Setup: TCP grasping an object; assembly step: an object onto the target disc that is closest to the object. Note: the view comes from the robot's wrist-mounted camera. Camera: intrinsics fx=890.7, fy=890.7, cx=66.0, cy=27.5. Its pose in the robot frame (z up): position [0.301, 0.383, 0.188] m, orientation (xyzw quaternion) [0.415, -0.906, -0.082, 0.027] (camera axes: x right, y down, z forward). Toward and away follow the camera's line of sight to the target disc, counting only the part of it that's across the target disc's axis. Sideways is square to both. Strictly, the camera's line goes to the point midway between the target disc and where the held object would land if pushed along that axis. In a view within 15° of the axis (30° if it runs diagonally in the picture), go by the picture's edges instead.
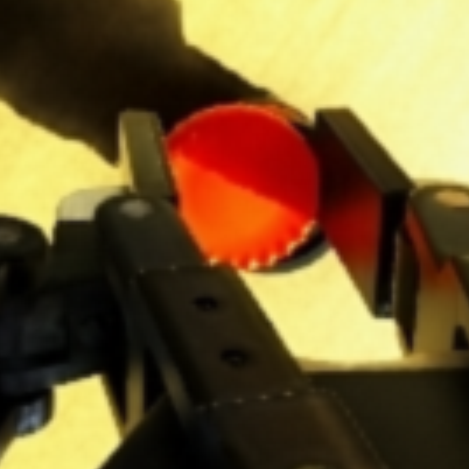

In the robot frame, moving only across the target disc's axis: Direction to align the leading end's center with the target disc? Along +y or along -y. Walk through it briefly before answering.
Move right ≈ 5.6 mm, along [-0.21, -0.98, 0.00]
Move to the far side ≈ 8.0 mm, along [-0.98, 0.21, 0.00]
y: 5.6 × -0.98 + 8.0 × 0.21 = -3.8 mm
Final answer: -y
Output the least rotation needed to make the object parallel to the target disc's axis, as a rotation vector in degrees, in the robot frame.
[1, 3, 0]
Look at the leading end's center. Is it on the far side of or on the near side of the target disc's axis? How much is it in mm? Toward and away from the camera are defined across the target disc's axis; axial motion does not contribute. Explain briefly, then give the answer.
Leading end at (230, 182), target disc at (272, 199)
Gap along the axis ≈ 2.6 mm
Pushed straight on, it lands at (228, 177)
Its miss has a component of 39.2 px to the near side
Scale that way ≈ 4.88 px/mm
Offset = 39.2 / 4.88 = 8.0 mm
Final answer: near side, 8.0 mm
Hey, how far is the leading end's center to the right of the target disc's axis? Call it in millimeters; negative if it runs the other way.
-5.6
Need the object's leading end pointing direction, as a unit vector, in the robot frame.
[0.05, -0.01, -1.00]
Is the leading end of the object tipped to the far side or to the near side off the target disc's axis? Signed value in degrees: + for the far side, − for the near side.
-3
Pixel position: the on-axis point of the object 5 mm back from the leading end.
(235, 192)
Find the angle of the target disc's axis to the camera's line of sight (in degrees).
24°
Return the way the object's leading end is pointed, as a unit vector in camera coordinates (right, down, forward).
[-0.01, -0.21, 0.98]
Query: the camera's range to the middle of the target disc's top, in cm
18.2 cm
